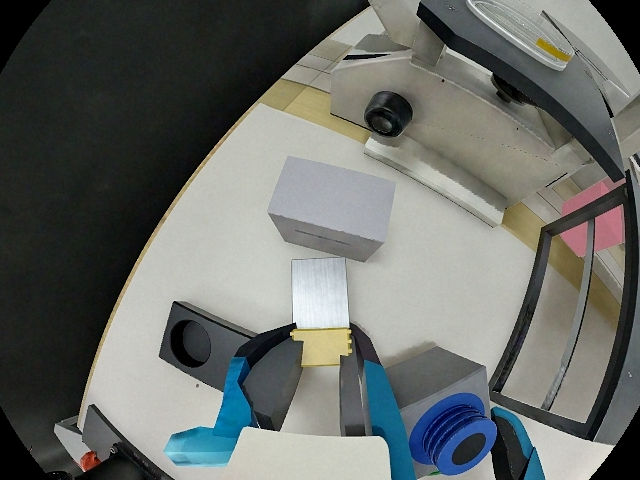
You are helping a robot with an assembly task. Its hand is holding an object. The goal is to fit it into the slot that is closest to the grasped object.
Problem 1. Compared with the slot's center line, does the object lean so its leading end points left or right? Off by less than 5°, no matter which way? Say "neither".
Left
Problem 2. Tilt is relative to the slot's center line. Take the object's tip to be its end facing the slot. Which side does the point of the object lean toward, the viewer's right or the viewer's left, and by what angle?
The viewer's left, 17.1°
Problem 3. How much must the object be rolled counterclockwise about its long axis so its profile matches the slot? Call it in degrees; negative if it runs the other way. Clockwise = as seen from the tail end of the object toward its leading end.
-3.7
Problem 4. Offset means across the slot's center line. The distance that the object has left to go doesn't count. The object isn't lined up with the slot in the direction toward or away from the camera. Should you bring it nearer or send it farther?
Nearer
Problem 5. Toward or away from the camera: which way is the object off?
Away from the camera
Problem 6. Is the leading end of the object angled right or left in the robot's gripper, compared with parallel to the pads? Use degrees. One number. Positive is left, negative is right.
2.1
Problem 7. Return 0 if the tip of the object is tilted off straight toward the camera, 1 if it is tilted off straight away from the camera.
1
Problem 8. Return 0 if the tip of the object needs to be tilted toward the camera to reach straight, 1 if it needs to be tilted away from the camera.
0
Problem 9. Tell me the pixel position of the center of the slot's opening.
(322, 237)
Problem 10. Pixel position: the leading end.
(318, 258)
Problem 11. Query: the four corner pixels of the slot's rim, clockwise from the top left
(294, 229), (351, 244), (351, 245), (294, 231)
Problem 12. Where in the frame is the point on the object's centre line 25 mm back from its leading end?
(319, 288)
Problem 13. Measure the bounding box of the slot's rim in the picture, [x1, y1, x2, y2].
[294, 229, 351, 245]
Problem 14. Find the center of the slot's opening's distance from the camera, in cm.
19.2 cm
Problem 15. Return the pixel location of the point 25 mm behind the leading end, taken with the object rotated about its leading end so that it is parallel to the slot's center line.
(310, 288)
